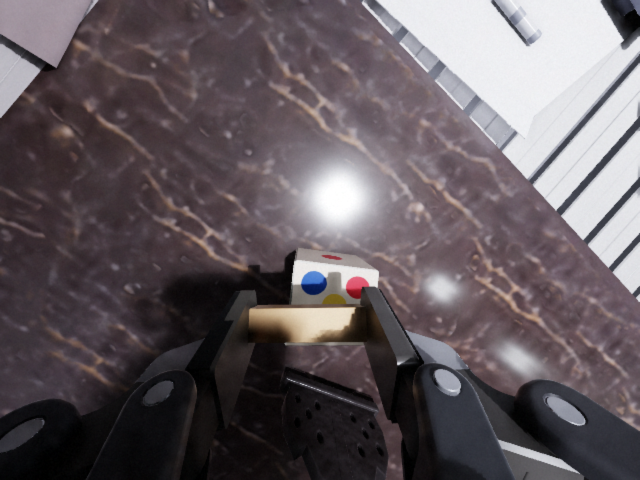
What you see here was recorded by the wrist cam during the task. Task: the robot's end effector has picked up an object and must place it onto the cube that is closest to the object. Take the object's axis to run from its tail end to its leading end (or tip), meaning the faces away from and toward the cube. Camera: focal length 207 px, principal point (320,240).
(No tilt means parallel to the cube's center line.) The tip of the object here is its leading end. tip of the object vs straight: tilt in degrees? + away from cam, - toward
+18°

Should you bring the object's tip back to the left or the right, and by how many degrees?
The right, 4°

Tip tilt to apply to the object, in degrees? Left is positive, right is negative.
-4°

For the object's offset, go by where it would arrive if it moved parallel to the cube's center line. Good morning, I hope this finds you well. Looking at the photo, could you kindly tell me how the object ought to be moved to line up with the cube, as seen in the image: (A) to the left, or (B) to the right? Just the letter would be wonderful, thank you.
B

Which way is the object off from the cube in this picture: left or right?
left

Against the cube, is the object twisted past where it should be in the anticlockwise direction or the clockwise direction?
anticlockwise

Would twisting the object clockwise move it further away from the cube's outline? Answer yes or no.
No

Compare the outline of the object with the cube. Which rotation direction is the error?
Counterclockwise

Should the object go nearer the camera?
No
